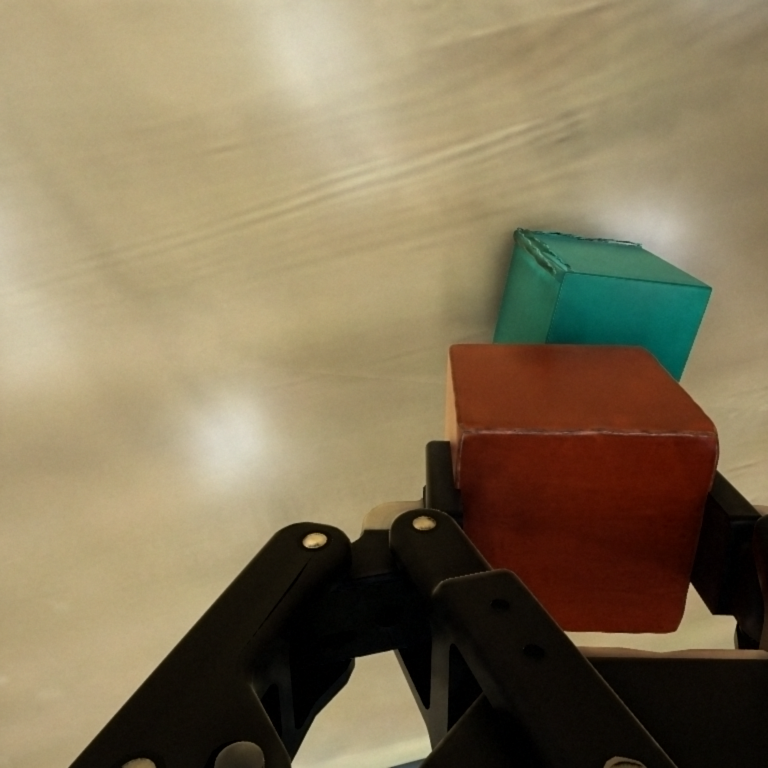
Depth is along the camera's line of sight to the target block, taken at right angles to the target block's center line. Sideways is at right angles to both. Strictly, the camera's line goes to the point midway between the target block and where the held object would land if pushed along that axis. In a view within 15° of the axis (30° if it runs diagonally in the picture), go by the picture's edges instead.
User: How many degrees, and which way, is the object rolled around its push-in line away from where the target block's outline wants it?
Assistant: 8° counterclockwise.
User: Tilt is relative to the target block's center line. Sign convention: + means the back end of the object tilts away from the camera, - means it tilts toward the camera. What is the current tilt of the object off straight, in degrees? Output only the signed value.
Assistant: -8
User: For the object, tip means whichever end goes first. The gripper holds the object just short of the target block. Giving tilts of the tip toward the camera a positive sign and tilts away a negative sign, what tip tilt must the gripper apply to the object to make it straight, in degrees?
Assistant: +8°
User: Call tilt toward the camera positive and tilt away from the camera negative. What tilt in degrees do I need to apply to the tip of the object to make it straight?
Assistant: +8°
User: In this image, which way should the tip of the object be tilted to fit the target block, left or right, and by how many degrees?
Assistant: Left, 5 degrees
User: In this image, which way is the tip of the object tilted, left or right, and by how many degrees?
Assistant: Right, 5 degrees
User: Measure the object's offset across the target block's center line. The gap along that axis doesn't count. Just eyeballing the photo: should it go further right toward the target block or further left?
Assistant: It should go further right.
